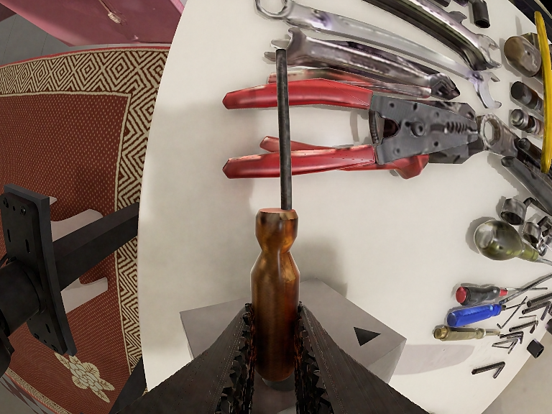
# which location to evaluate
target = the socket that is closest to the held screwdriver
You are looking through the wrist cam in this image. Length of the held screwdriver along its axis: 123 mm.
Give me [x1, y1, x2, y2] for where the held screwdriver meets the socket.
[160, 184, 390, 414]
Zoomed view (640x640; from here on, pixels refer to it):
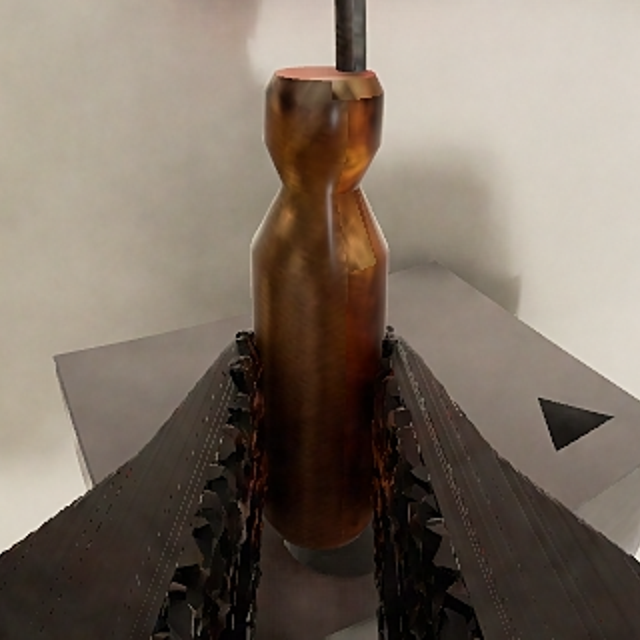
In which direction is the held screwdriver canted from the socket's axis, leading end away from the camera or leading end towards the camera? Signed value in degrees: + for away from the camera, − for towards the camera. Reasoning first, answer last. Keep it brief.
Leading end at (318, 517)
50 mm back along its center line: (321, 211)
If it were straight, that would be at (319, 229)
The difference has a component of 20.9 px away from the camera
At about 3.77 px/mm, that's 20.9 / 3.77 = 5.5 mm
Its back end leans asin(5.5 / 50) = 6° that way, so its leading end points towards the camera
So: -6
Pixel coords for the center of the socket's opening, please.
(343, 530)
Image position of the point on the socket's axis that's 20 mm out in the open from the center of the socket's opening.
(346, 443)
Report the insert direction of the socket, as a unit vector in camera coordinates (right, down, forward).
[-0.01, 0.97, 0.23]
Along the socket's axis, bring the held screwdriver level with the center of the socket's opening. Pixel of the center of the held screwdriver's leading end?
(318, 531)
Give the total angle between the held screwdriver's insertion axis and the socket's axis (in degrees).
6 degrees
